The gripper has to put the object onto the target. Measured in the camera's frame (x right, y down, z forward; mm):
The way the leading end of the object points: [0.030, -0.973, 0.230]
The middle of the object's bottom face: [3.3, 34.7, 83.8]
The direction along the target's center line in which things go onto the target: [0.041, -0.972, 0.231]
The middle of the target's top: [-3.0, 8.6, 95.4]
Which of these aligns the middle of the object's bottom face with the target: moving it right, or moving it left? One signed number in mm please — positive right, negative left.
-7.5
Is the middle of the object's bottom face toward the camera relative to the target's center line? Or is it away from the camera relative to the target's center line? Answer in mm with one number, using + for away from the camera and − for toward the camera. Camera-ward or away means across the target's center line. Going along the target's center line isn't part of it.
-5.2
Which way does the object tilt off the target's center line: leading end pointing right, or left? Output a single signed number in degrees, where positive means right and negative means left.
-1
